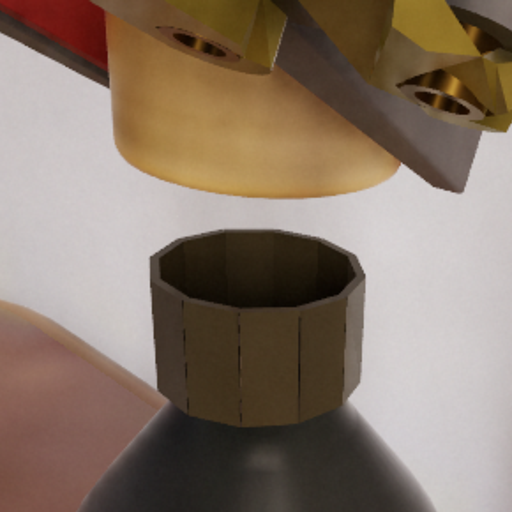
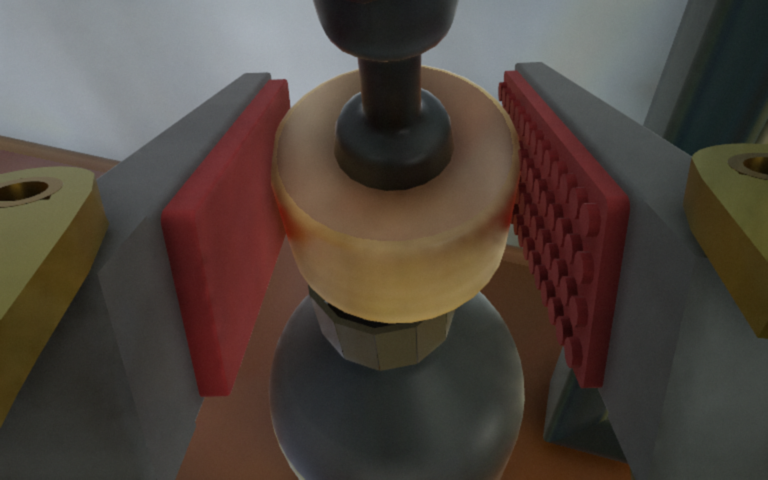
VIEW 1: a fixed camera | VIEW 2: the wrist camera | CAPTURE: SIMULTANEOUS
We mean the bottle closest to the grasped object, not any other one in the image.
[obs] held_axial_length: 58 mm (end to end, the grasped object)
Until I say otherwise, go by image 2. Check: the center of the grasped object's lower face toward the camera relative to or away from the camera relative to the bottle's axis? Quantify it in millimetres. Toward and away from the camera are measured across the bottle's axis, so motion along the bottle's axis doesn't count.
Toward, 5 mm
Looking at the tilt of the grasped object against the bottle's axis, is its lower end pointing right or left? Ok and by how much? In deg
Left, 1°
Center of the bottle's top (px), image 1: (258, 266)
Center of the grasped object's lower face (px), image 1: (262, 155)
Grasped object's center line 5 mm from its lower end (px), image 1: (262, 117)
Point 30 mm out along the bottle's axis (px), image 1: (256, 57)
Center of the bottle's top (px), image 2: (380, 263)
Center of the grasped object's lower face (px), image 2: (398, 230)
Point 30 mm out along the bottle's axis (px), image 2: (369, 169)
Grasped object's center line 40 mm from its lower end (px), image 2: (388, 42)
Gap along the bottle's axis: 19 mm
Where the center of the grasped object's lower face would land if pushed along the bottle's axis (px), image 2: (401, 283)
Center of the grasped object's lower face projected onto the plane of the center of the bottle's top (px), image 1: (263, 284)
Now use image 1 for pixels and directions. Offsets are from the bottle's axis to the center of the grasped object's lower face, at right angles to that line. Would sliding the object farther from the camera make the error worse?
No
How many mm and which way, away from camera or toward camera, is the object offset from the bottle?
6 mm toward the camera.
